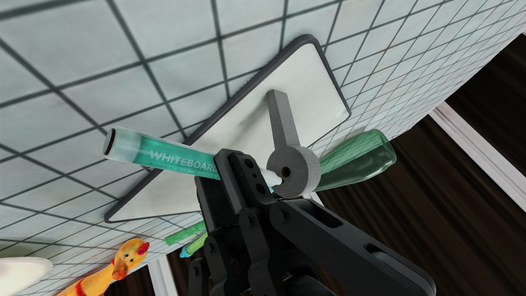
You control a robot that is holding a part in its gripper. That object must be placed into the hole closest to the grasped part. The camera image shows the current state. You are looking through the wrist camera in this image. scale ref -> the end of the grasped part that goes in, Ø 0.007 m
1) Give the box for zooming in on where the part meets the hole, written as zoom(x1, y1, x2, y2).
zoom(230, 140, 330, 240)
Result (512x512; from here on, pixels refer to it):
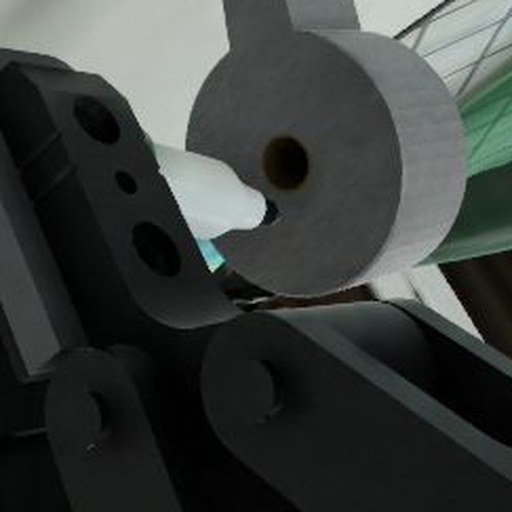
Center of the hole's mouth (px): (285, 163)
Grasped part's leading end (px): (278, 215)
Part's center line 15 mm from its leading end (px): (215, 200)
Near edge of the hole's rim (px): (307, 159)
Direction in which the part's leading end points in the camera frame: [0.69, 0.25, 0.68]
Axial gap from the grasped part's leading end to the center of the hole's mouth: 3.4 mm
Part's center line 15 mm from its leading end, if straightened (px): (219, 227)
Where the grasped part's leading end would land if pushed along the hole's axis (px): (290, 213)
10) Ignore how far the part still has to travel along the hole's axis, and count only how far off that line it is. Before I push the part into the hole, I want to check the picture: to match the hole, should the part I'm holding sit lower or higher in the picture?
higher
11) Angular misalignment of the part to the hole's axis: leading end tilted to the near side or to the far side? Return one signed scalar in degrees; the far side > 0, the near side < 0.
-1.4
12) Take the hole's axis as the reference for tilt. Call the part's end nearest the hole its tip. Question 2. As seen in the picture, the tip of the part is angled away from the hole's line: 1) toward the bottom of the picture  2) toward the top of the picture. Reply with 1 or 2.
1
